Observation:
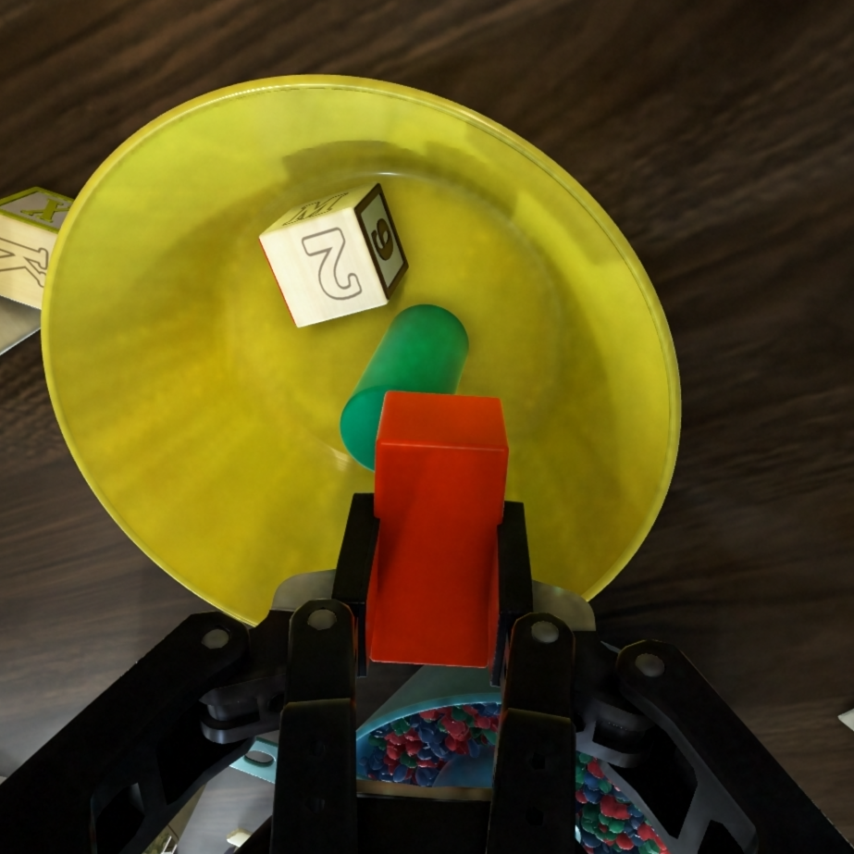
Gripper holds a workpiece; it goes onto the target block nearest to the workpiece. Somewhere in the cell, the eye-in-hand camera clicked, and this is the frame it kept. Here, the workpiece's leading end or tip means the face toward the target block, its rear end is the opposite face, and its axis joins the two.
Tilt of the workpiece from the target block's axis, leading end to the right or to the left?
left
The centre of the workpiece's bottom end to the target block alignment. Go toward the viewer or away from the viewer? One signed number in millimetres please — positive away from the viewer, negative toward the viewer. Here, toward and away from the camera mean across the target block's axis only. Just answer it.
-5
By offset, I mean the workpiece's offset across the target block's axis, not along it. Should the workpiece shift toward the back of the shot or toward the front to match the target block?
Toward the front
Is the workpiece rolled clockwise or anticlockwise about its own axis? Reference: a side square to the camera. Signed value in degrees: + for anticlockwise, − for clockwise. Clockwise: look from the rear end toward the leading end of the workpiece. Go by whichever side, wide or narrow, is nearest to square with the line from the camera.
-1
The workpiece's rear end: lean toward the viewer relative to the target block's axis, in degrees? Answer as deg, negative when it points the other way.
8
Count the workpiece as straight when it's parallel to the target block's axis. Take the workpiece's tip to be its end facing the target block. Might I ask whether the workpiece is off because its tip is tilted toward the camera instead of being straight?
No
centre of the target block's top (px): (388, 433)
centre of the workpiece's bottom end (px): (437, 498)
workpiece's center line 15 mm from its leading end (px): (435, 528)
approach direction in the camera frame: [0.17, -0.47, 0.87]
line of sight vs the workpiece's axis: 29 degrees
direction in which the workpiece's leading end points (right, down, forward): [0.02, -0.38, 0.92]
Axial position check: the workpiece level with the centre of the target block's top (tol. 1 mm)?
no
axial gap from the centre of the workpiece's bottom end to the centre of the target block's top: 13 mm
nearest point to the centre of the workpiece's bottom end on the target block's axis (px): (377, 459)
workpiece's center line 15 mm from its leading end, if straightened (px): (426, 533)
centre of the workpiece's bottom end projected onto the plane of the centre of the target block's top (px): (445, 471)
